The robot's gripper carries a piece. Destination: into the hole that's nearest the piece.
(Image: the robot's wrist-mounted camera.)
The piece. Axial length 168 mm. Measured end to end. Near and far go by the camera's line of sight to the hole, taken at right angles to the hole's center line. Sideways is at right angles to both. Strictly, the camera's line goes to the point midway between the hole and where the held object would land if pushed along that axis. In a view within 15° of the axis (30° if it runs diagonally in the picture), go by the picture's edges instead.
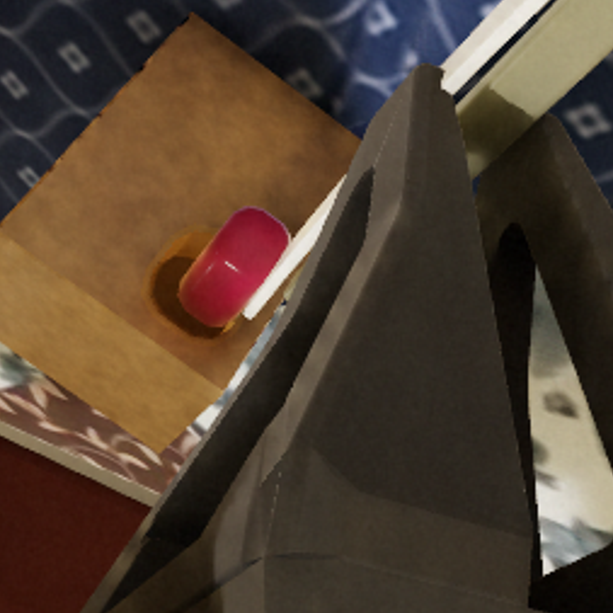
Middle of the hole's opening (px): (203, 283)
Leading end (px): (212, 291)
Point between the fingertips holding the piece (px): (465, 115)
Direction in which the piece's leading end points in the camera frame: [-0.47, 0.46, 0.75]
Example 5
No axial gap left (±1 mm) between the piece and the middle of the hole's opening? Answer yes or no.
Yes
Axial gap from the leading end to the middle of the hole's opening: 0.5 mm
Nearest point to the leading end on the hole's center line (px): (204, 282)
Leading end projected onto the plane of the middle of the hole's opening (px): (211, 292)
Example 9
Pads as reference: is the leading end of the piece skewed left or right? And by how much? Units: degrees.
Left, 0.8°
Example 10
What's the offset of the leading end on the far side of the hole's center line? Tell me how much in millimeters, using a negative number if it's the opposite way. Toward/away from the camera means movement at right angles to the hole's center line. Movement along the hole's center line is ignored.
-0.3
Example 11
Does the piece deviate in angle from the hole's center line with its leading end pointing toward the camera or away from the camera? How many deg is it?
Toward, 0.5°
